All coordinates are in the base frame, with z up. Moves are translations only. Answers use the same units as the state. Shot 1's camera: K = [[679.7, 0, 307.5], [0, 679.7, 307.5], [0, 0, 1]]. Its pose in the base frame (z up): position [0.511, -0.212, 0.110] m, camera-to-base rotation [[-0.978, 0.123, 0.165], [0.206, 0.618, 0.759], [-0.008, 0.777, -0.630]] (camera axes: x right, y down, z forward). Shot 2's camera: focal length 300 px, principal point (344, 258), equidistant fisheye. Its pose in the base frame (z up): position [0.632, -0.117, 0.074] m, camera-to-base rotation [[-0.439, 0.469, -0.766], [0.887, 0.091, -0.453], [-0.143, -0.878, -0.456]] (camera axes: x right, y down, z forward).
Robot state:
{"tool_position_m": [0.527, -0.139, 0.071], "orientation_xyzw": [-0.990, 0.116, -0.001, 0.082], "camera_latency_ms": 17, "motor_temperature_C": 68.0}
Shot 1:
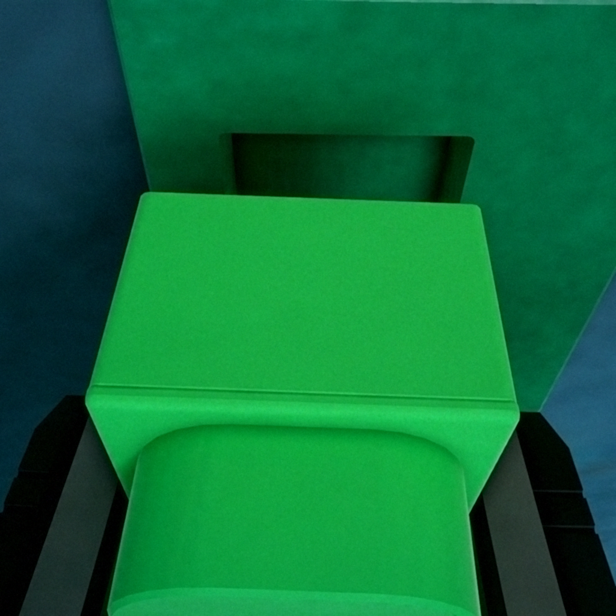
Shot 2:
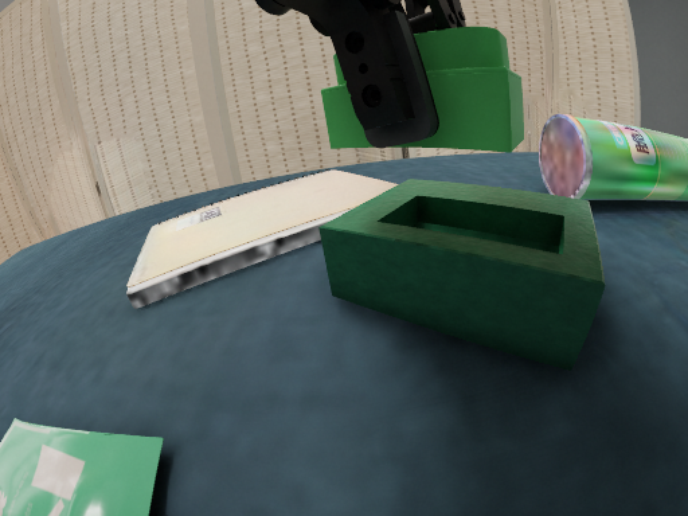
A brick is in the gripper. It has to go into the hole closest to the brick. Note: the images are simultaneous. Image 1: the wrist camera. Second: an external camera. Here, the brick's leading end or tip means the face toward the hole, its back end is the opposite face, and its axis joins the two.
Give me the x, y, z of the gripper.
[0.527, -0.139, 0.071]
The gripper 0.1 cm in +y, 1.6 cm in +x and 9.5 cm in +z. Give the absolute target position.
[0.543, -0.138, 0.166]
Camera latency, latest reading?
17 ms
